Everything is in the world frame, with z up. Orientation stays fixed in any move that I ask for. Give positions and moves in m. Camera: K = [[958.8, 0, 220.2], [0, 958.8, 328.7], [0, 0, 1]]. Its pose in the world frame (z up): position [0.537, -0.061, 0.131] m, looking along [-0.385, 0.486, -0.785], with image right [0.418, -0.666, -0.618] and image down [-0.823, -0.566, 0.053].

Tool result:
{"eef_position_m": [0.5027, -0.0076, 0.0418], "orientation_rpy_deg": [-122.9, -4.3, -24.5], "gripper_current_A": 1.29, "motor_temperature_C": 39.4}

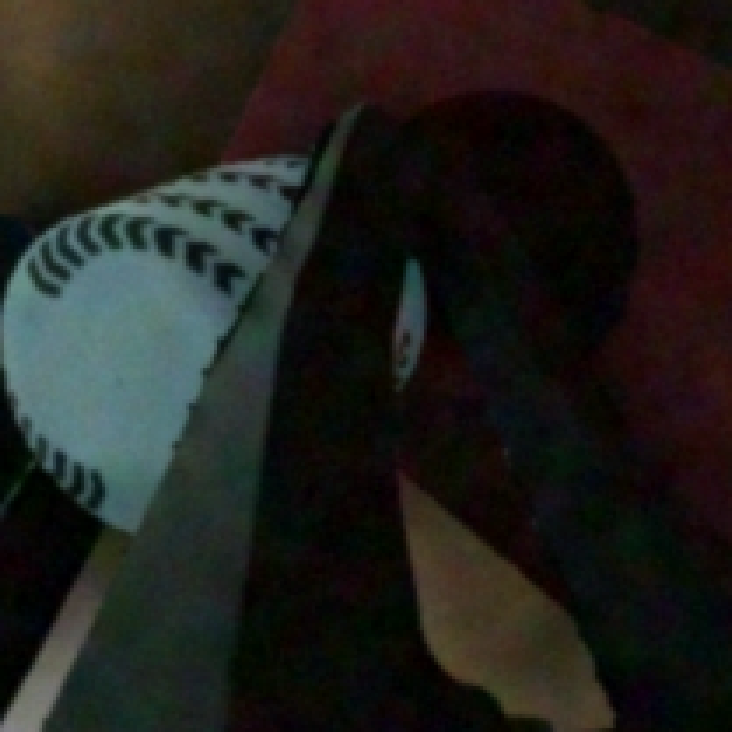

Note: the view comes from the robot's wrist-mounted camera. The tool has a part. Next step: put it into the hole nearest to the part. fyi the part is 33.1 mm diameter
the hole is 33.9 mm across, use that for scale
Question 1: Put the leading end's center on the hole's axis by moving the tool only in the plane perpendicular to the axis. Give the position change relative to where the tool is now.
[0.0148, -0.0131, 0.0000]
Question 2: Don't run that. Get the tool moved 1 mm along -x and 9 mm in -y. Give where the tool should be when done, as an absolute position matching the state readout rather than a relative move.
[0.5017, -0.0166, 0.0418]
